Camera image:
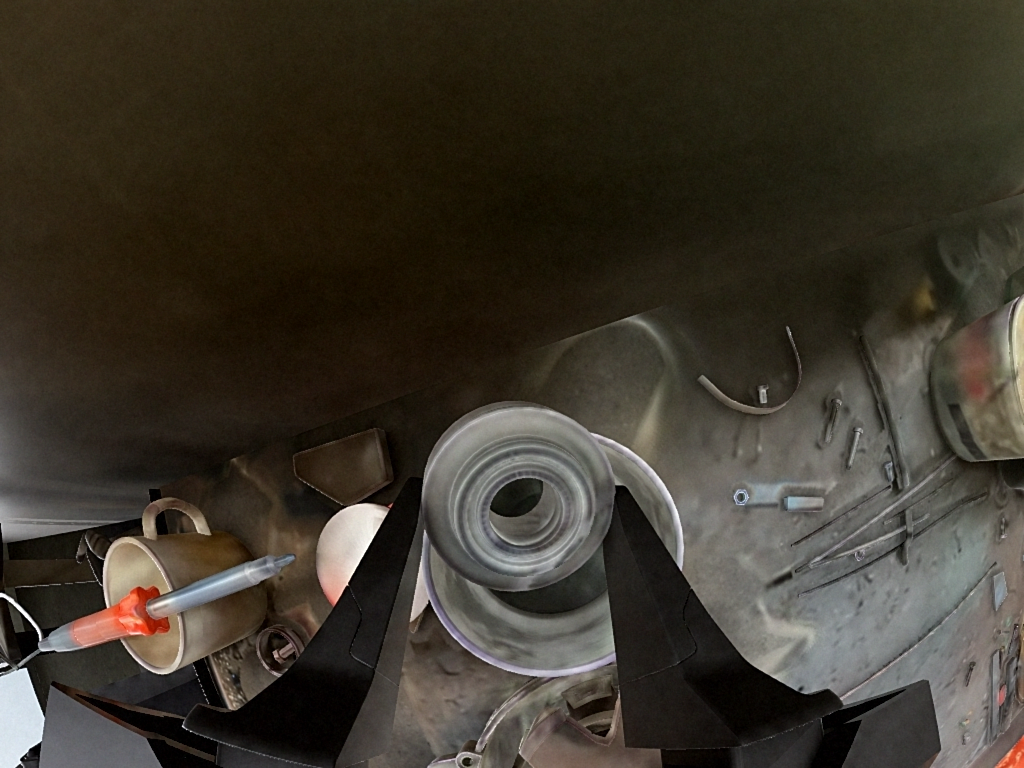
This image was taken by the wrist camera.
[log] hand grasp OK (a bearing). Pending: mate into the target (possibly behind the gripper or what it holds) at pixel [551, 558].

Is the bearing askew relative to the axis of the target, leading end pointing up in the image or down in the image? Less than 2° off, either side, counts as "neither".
Up
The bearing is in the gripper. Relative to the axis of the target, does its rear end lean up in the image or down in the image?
Down
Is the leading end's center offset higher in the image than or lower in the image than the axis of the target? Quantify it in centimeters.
2.36 cm higher
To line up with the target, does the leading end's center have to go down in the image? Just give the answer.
Yes
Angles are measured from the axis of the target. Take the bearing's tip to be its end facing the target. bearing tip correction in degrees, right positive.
13
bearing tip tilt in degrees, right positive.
-13
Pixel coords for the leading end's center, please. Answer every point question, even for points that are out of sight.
(512, 488)
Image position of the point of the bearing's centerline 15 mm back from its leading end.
(521, 505)
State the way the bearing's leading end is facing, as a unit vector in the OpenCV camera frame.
[-0.14, -0.05, 0.99]
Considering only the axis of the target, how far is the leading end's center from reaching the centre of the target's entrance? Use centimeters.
Can't tell exactly when looking along the axis: roughly 1.70 to 3.30 cm. A side view would help.
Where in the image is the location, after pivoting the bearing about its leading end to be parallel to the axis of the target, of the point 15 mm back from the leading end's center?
(507, 489)
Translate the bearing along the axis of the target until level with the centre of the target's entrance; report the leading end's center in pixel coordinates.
(517, 487)
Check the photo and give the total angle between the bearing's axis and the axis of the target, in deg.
21
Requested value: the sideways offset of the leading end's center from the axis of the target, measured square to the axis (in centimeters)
2.60
